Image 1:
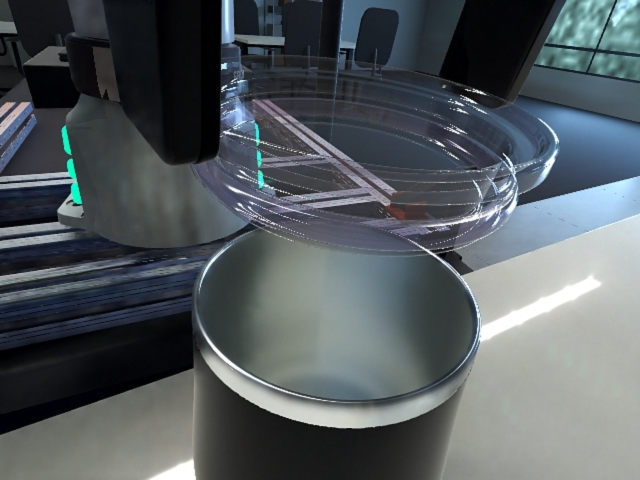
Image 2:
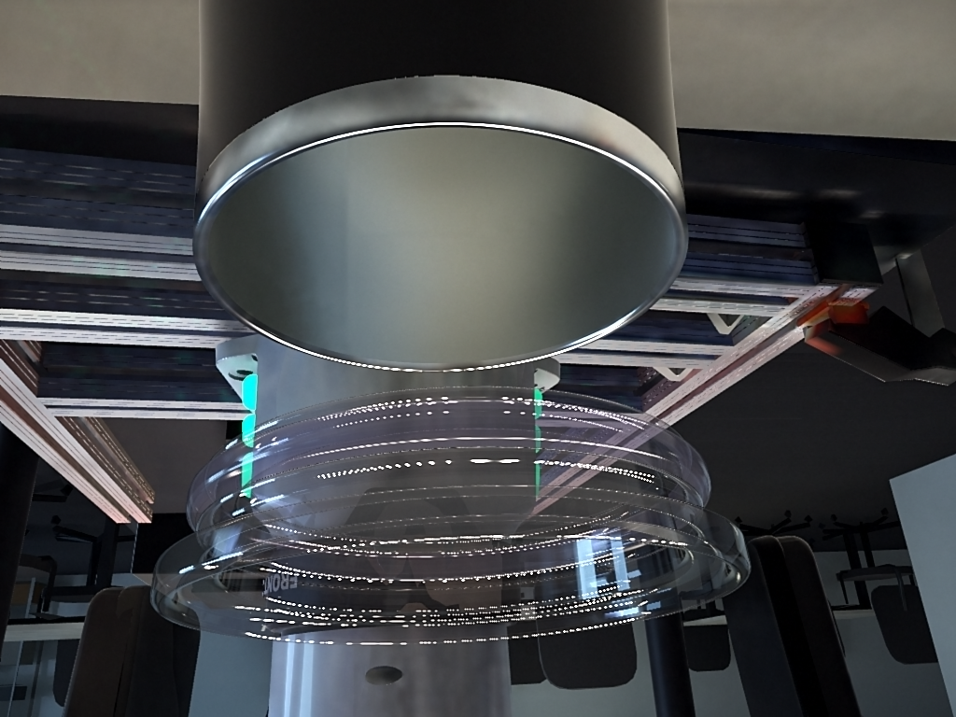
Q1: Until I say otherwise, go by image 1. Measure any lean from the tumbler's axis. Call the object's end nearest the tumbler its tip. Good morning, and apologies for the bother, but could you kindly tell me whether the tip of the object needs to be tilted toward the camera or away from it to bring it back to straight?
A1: Toward
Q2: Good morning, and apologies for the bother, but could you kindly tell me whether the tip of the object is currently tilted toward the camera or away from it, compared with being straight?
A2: Away
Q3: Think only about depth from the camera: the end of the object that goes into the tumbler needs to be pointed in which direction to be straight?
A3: Toward the camera
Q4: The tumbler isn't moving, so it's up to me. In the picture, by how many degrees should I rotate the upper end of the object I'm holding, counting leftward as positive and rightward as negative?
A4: 3°
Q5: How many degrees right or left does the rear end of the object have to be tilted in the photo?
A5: 3° left.
